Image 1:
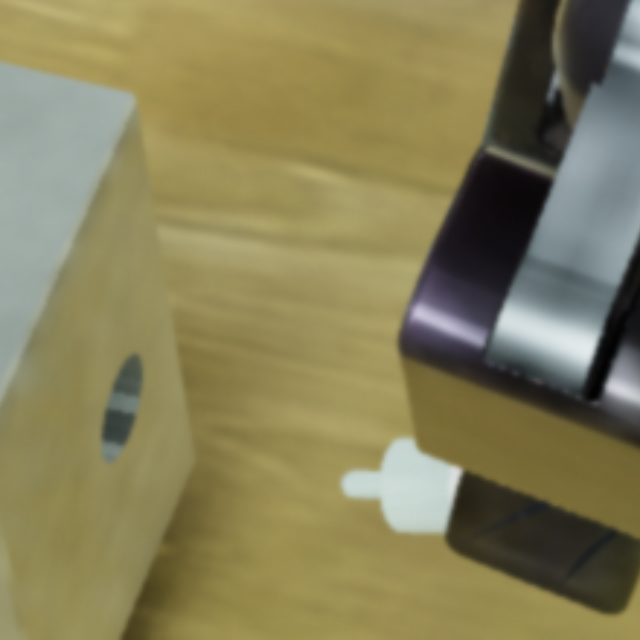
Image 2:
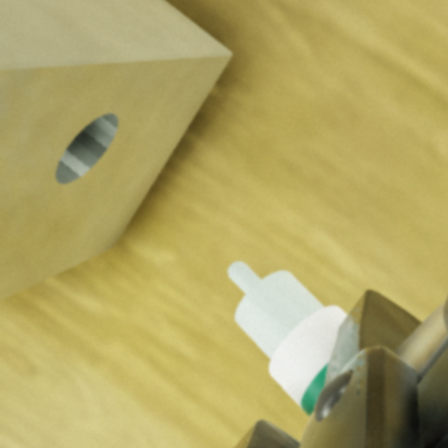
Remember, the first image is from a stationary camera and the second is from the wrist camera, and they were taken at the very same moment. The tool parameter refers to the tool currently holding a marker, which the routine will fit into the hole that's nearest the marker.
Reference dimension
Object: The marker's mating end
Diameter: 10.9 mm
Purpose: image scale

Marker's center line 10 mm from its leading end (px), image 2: (272, 307)
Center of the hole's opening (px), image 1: (122, 408)

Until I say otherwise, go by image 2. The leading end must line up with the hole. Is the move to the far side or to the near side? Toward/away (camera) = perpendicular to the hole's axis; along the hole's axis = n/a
Near side

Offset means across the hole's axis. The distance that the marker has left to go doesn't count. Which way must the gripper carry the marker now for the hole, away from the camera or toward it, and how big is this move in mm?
Toward the camera, 2.2 mm.
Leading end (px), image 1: (343, 484)
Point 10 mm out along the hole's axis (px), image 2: (139, 189)

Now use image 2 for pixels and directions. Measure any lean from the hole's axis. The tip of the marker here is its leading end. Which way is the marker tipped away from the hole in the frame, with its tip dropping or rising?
rising

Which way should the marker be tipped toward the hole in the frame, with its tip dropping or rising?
dropping
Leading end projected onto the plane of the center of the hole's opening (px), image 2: (90, 154)
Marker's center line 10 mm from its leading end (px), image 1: (418, 485)
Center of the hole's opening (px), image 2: (87, 149)
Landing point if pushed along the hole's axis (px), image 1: (119, 425)
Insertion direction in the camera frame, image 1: [-0.93, -0.22, 0.31]

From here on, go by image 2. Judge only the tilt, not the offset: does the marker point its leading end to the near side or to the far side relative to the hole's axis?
Far side

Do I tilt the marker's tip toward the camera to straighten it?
Yes.
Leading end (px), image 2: (232, 265)
